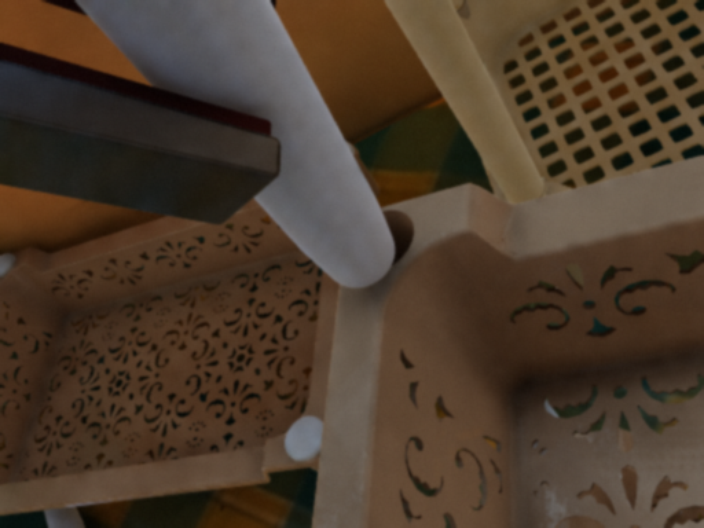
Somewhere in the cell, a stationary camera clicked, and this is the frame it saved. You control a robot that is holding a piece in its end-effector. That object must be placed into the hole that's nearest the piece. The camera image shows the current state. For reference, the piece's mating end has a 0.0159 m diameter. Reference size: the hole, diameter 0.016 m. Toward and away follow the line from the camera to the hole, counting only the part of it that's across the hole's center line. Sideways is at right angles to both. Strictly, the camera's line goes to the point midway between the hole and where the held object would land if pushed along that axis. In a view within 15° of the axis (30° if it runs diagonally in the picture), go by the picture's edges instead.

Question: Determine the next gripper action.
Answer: Tilt the piece's tail end 3.2 degrees to the left and 20.7 degrees away from the viewer, pivoting on its lower end. Move the piece 0.0050 m to the right and 0.0063 m away from the viewer. Then guide it straight in.

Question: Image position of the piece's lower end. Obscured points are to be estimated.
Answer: (359, 253)

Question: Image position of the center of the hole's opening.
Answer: (380, 241)

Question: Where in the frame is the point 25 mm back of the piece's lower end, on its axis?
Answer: (324, 204)

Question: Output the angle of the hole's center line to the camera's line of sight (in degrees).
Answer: 45.5 degrees

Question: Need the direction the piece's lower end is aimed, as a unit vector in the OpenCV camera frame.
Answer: [0.25, 0.34, 0.91]

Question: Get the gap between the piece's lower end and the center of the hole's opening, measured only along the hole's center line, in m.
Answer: 0.0075 m

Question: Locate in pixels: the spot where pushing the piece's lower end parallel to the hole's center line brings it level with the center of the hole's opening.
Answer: (376, 272)
